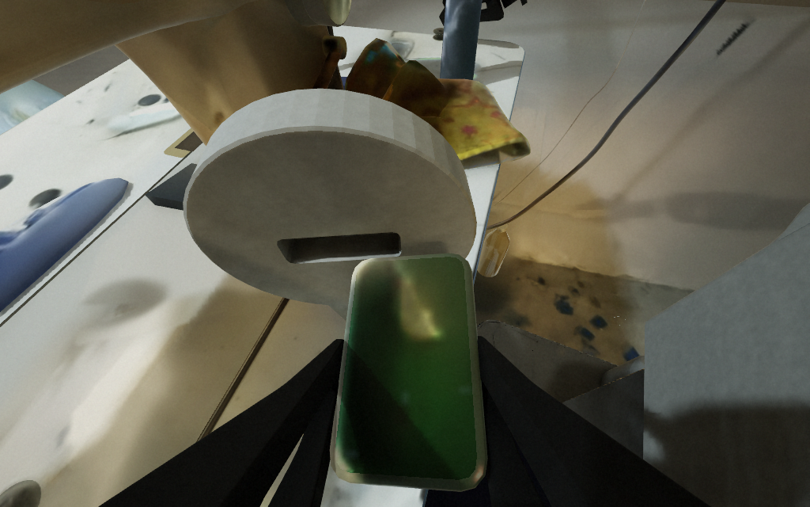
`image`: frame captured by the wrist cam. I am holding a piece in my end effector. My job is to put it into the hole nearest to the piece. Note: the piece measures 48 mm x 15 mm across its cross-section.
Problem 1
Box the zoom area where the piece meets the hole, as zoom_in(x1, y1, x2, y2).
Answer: zoom_in(170, 97, 580, 507)
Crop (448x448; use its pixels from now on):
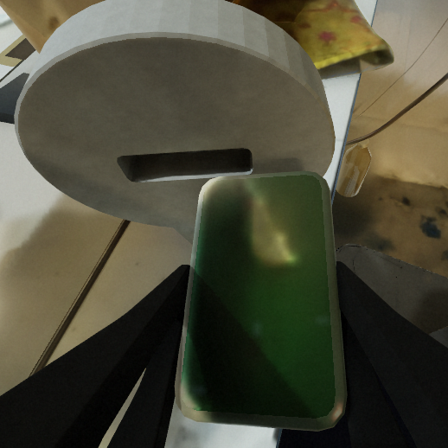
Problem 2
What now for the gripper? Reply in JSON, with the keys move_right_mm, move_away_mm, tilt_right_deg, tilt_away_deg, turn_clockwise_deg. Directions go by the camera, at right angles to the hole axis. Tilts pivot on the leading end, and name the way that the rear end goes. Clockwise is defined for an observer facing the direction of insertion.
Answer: {"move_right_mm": -29.9, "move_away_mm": 2.5, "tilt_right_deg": 5, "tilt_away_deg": -5, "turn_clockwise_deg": 10}
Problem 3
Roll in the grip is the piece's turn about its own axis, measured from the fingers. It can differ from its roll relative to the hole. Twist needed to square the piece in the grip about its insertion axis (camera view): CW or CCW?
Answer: CW
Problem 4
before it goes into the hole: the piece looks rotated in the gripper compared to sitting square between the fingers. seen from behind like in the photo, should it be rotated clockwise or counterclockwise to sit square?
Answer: clockwise
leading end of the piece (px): (264, 180)
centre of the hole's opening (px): (187, 166)
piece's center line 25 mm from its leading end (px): (263, 243)
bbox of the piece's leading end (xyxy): [208, 167, 319, 191]
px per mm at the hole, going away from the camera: 1.5
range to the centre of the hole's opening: 13.6 cm
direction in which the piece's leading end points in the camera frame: [0.03, -0.87, 0.49]
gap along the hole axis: 9 mm
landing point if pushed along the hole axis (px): (263, 162)
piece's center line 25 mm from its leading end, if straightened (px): (270, 241)
